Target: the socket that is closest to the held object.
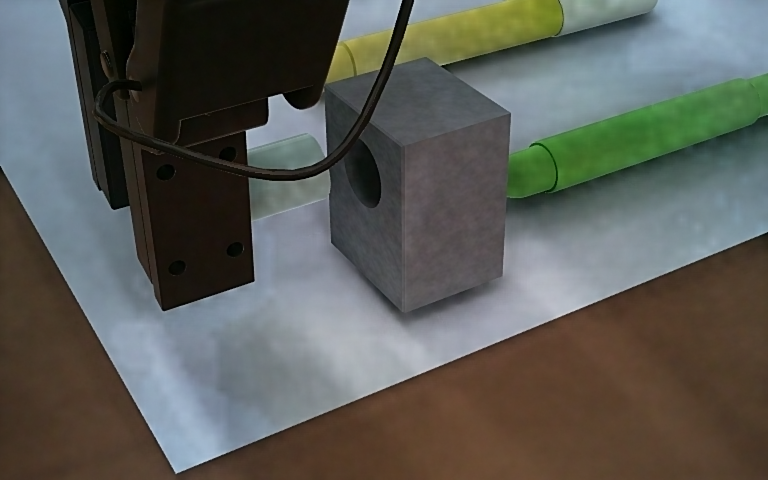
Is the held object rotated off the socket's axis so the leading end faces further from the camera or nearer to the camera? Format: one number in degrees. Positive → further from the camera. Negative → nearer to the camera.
-3

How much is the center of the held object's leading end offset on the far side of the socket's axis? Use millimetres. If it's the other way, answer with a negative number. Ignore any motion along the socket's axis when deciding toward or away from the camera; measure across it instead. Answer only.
0.1

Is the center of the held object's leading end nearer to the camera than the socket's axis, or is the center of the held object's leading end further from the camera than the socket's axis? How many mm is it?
further, 0.1 mm

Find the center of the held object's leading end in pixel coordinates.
(316, 165)

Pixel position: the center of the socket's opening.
(362, 172)

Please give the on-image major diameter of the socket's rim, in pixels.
74 px

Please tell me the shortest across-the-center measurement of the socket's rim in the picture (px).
31 px

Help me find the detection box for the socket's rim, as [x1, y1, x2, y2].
[344, 136, 381, 208]

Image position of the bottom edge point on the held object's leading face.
(326, 198)

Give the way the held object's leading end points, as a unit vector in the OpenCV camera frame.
[0.88, -0.29, 0.37]

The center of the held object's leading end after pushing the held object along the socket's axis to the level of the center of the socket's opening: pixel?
(356, 153)

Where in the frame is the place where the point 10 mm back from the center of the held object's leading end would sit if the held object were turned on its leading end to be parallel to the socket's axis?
(275, 178)
